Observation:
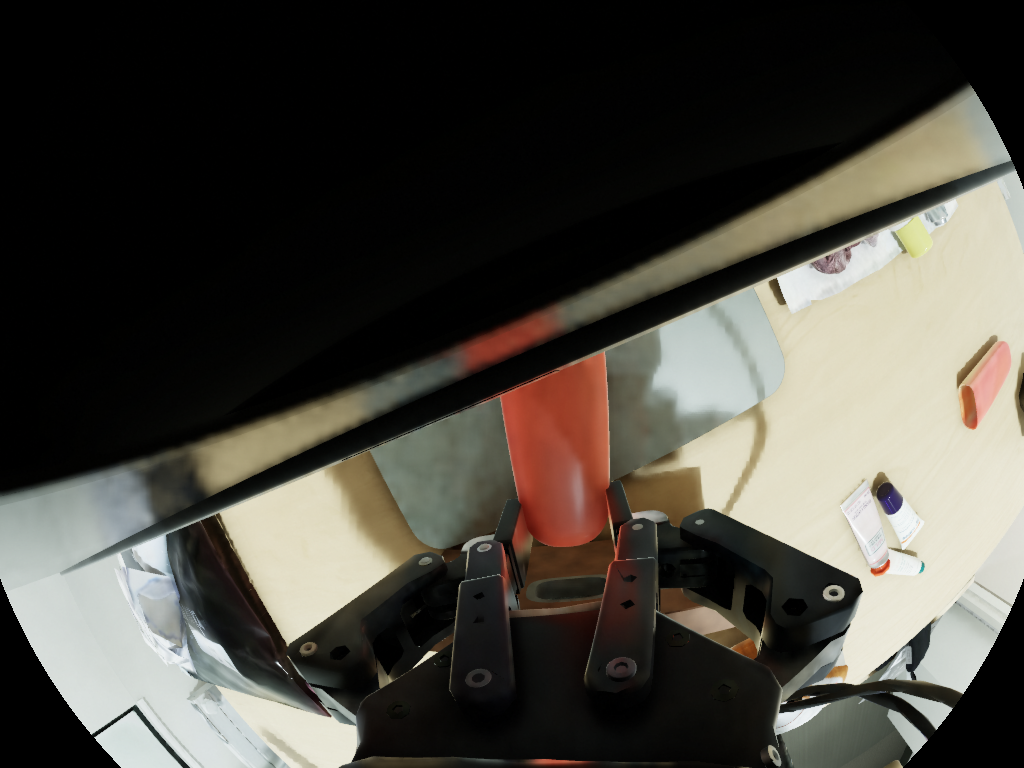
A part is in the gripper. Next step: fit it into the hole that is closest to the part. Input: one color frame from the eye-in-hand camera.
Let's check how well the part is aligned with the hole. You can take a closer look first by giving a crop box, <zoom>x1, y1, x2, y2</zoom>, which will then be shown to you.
<zoom>370, 270, 770, 670</zoom>
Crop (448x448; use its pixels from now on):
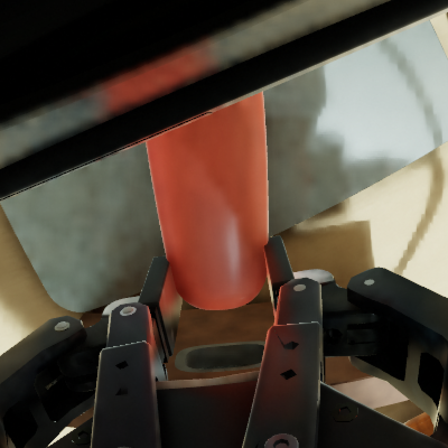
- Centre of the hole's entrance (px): [226, 356]
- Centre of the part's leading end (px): [222, 305]
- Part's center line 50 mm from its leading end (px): [211, 181]
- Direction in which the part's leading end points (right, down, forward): [0.12, 0.99, 0.09]
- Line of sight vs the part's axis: 59.8 degrees
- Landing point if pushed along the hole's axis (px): [227, 367]
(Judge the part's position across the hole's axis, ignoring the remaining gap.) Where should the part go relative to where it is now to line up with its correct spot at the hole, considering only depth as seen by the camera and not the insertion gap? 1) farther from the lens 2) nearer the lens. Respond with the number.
1
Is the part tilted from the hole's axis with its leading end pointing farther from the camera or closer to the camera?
Farther
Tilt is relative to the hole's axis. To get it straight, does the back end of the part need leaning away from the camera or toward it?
Away from the camera
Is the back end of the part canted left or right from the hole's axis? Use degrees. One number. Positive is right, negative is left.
1.0
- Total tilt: 3.6 degrees
